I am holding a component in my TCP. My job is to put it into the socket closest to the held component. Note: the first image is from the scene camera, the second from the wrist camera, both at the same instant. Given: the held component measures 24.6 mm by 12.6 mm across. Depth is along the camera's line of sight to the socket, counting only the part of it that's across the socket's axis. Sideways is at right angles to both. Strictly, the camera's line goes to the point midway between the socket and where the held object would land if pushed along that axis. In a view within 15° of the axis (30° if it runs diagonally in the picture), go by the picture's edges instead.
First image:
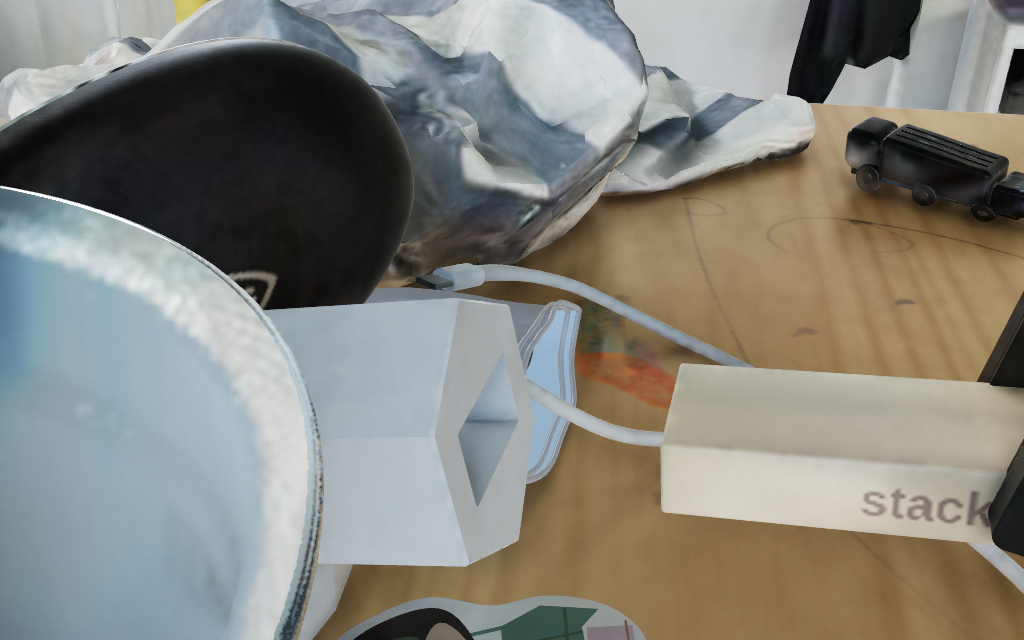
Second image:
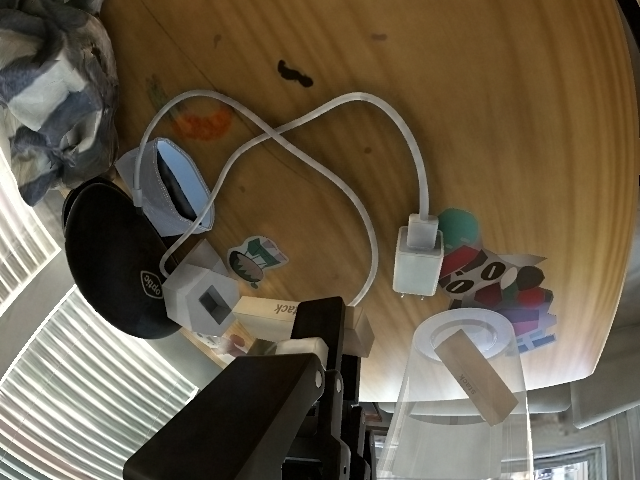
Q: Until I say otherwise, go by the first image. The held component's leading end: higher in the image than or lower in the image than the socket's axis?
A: Lower
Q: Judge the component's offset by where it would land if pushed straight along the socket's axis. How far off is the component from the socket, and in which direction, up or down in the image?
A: 1.9 mm down
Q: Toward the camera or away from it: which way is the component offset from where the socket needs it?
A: Toward
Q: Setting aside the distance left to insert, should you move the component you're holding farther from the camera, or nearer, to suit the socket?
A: Farther
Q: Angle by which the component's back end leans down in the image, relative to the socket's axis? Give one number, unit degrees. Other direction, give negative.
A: +5.8
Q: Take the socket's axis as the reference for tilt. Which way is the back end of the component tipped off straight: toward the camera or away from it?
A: The back end is tipped away from the camera.
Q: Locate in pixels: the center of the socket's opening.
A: [490, 426]
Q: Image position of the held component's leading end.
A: [670, 434]
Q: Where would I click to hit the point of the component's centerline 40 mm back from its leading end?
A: [938, 456]
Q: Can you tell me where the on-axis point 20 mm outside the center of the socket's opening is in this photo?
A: [605, 424]
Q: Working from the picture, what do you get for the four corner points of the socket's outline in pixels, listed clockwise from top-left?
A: [503, 351], [519, 419], [477, 508], [457, 434]
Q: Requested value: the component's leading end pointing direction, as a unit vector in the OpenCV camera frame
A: [-0.97, -0.05, 0.25]
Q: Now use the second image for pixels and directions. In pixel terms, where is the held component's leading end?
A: [247, 316]
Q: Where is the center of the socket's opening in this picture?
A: [215, 305]
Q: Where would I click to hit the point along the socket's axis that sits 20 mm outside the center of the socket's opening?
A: [233, 312]
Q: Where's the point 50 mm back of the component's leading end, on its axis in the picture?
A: [318, 328]
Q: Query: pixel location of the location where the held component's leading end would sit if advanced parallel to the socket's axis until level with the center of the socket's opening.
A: [218, 305]
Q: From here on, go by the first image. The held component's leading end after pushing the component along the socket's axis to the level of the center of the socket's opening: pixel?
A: [489, 437]
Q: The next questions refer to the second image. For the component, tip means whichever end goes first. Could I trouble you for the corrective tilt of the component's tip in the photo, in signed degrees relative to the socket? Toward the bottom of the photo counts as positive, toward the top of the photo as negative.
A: -7.2°
